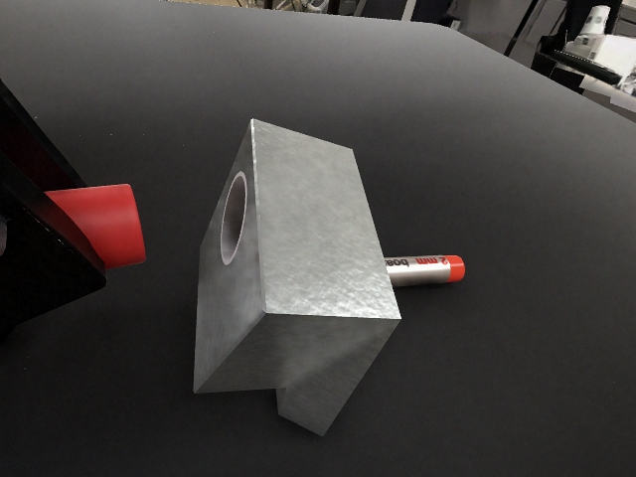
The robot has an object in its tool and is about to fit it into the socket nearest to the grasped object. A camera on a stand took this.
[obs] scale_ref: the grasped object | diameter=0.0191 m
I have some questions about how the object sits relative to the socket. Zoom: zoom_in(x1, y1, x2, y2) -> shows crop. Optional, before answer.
zoom_in(80, 90, 330, 340)
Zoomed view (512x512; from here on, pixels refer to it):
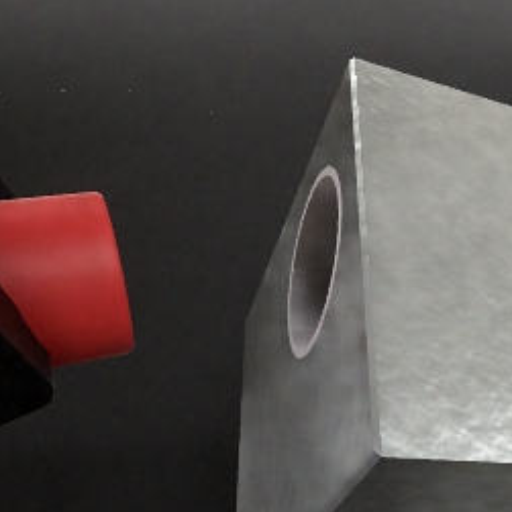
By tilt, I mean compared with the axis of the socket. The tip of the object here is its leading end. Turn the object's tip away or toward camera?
toward
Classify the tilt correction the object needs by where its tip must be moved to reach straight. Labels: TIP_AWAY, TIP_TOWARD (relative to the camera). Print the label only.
TIP_TOWARD
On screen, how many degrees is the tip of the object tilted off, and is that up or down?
18°, up
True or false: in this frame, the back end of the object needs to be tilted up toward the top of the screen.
True
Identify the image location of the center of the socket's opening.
(312, 261)
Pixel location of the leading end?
(116, 273)
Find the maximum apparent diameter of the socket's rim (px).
175 px
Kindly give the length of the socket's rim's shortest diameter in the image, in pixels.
40 px
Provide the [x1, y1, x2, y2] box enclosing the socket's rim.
[290, 175, 338, 348]
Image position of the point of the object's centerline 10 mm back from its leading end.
(16, 287)
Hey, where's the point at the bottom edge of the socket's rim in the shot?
(298, 348)
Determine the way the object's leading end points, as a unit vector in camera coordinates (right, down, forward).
[0.84, -0.18, 0.51]
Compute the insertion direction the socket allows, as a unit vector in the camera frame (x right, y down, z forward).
[0.88, 0.14, 0.45]
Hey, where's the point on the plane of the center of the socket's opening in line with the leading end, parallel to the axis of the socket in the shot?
(306, 300)
